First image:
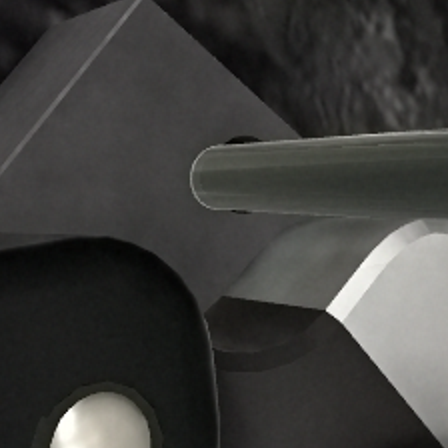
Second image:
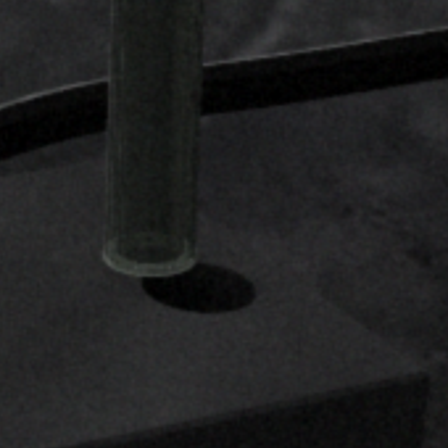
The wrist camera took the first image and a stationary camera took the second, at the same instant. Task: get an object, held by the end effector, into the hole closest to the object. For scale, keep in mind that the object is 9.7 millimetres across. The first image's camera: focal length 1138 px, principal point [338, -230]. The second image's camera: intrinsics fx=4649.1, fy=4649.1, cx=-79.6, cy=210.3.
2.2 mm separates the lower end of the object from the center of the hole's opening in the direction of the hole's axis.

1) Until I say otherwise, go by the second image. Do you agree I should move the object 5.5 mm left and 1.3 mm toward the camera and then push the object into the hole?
No. That move goes the wrong way. Swing the object's tail end 4 degrees right, pivoting on its leading end. Shift the object 5.5 mm right and 1.3 mm toward the camera. Then guide it straight in.
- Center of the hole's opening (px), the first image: [244, 174]
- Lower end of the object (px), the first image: [218, 177]
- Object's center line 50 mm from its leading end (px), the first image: [357, 176]
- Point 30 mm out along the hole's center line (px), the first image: [333, 173]
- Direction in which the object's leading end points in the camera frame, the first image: [-0.44, 0.31, 0.85]
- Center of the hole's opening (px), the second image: [199, 287]
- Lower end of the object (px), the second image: [149, 258]
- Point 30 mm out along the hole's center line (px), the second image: [227, 24]
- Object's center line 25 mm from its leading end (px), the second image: [156, 36]
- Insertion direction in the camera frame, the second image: [-0.07, 0.91, 0.41]
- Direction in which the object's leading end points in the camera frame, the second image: [-0.01, 0.92, 0.39]
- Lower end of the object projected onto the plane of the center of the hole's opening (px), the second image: [147, 276]
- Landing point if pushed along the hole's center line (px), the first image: [213, 177]

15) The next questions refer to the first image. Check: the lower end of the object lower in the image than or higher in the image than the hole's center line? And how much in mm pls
Lower, 0.4 mm

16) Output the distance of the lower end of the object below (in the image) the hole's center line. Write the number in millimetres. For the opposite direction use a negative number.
+0.4
